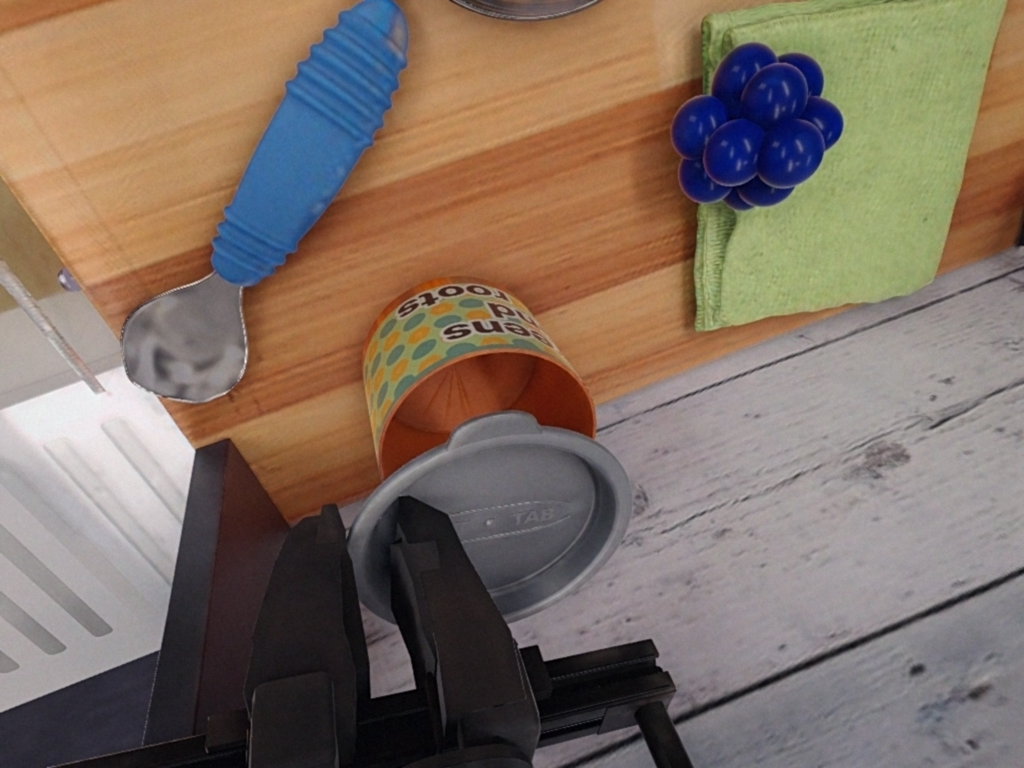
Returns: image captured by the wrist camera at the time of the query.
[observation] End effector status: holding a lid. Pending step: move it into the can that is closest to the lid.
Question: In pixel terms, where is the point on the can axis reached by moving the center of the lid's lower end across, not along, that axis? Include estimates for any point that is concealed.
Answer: x=524, y=530
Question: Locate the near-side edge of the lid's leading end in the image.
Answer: x=457, y=442
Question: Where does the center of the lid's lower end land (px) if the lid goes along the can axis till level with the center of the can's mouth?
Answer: x=460, y=438
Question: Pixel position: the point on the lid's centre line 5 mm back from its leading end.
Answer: x=494, y=538
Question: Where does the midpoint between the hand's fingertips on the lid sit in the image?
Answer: x=368, y=542
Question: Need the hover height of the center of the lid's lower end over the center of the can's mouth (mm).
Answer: 33.0 mm
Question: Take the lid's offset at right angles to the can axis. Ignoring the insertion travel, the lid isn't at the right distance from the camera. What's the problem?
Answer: It's too close to the camera.
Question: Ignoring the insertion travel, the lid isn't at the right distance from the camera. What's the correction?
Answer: Move it farther from the camera.
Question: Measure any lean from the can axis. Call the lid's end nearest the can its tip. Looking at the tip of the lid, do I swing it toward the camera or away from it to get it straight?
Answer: Away
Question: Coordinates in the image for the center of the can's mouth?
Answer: x=491, y=448
